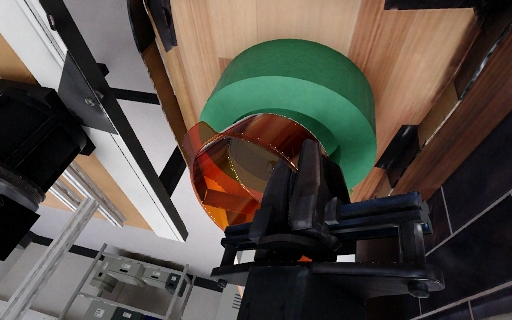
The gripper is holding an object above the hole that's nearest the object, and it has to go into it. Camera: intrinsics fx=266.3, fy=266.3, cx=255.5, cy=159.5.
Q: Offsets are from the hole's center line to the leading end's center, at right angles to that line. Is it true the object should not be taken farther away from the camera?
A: No
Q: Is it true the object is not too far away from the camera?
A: Yes
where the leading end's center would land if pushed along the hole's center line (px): [279, 150]
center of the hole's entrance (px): [281, 153]
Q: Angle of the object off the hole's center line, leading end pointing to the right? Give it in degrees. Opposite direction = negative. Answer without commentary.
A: +17
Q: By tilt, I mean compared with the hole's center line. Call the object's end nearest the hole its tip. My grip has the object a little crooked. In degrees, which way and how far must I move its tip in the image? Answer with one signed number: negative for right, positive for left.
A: 17°
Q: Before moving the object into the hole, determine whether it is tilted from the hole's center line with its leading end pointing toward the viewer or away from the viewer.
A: away
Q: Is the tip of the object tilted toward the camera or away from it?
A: away
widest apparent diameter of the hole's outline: 116 px
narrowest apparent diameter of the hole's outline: 75 px
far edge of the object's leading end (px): [263, 202]
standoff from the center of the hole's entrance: 15 mm
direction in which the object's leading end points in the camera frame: [0.48, -0.49, 0.73]
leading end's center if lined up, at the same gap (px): [277, 168]
